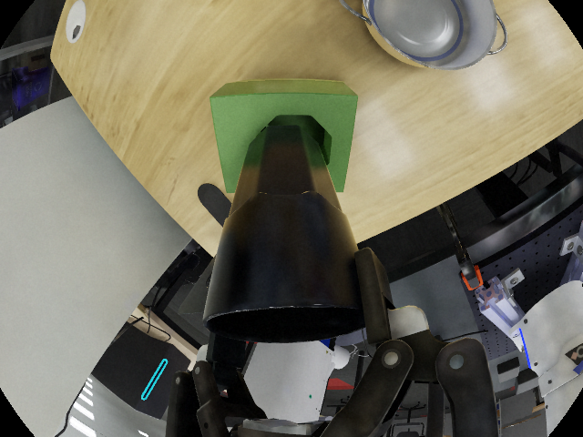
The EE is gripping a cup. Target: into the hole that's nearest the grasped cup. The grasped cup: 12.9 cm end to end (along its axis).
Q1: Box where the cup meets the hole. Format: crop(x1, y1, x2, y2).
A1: crop(120, 30, 460, 370)
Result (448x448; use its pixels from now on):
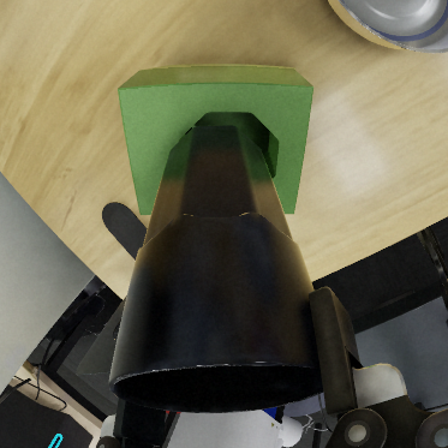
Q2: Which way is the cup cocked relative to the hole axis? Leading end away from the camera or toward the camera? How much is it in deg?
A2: Toward, 6.8°
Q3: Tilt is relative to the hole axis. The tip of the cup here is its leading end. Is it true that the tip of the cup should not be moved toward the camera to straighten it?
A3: Yes
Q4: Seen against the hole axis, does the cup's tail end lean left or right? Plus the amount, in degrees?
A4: Right, 1.9°
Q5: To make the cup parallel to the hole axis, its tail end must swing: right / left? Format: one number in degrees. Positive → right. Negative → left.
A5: -1.9
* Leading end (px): (215, 163)
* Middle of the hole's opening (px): (228, 158)
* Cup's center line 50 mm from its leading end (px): (217, 224)
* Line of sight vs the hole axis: 27.3°
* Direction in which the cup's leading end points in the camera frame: [-0.05, -0.78, 0.63]
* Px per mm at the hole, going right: 1.7
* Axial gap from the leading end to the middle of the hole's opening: 4.5 mm
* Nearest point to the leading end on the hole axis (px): (228, 161)
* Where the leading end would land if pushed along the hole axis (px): (215, 159)
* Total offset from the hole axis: 8.0 mm
